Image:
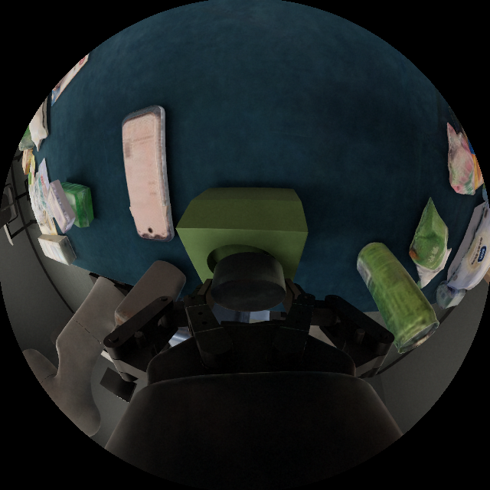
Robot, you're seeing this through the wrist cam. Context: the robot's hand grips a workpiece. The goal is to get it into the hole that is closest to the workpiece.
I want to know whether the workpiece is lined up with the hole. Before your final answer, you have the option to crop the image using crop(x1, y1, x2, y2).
crop(170, 190, 340, 360)
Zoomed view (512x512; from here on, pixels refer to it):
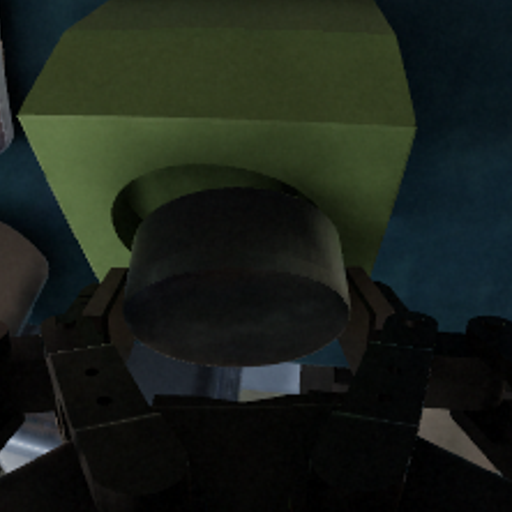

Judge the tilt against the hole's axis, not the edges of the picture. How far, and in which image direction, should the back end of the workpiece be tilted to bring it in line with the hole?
6° to the left

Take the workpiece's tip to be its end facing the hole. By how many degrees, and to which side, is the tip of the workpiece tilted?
6° to the left

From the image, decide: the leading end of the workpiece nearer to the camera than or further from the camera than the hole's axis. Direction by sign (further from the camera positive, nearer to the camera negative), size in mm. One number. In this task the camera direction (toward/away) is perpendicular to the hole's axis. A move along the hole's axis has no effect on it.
-1.2

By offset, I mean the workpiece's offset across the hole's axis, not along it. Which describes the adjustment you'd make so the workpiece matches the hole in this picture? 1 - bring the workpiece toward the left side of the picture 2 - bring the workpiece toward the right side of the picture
1

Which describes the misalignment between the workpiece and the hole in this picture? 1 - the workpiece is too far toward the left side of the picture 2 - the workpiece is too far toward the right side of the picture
2

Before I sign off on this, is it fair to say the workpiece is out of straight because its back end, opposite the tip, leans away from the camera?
No

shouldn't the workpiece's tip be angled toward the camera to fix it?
yes
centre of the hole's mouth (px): [219, 237]
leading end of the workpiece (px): [236, 254]
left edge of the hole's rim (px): [111, 222]
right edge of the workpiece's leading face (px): [337, 257]
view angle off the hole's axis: 57°
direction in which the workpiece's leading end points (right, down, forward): [0.00, -0.72, 0.69]
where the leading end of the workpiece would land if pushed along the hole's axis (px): [238, 237]
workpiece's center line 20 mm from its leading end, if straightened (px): [229, 315]
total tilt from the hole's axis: 7°
